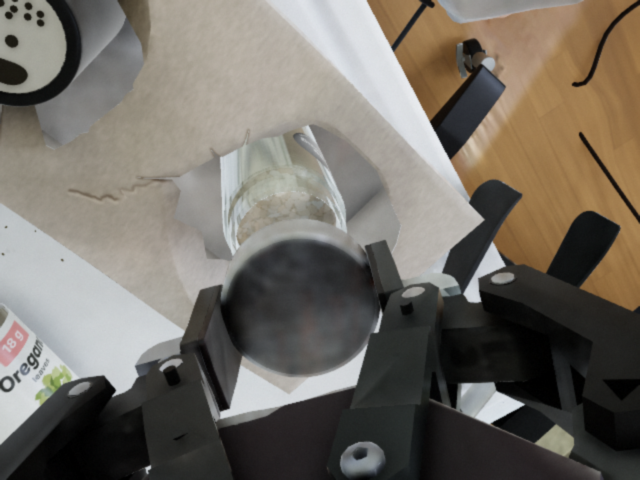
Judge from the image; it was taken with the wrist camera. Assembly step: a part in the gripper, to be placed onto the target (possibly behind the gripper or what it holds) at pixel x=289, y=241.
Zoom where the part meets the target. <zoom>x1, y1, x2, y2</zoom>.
<zoom>140, 100, 410, 370</zoom>
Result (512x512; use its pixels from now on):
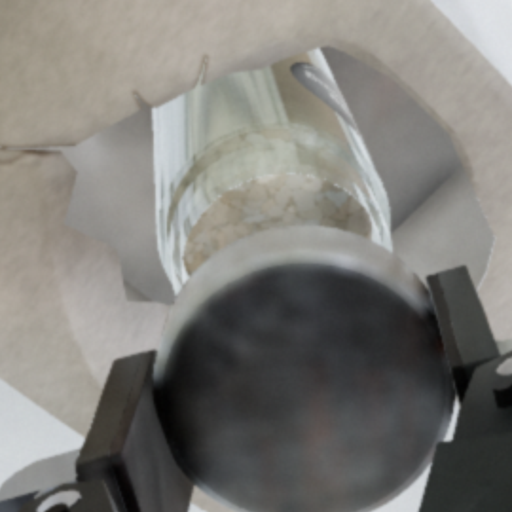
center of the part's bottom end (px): [304, 361]
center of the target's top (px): [284, 267]
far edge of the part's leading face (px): [331, 485]
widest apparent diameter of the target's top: 224 px
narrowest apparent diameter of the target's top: 195 px
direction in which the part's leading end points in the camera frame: [-0.04, -0.33, 0.94]
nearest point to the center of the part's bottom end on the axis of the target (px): [302, 345]
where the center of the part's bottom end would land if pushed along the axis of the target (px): [285, 282]
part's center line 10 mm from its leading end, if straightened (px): [312, 396]
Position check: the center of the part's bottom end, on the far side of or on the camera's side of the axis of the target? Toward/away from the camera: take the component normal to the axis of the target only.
far side
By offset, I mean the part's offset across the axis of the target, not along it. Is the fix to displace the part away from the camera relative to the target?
No
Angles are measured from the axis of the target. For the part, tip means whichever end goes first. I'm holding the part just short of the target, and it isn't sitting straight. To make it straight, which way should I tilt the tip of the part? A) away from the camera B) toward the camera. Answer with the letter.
B
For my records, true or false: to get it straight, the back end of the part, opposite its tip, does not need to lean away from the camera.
False
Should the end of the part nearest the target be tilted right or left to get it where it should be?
left
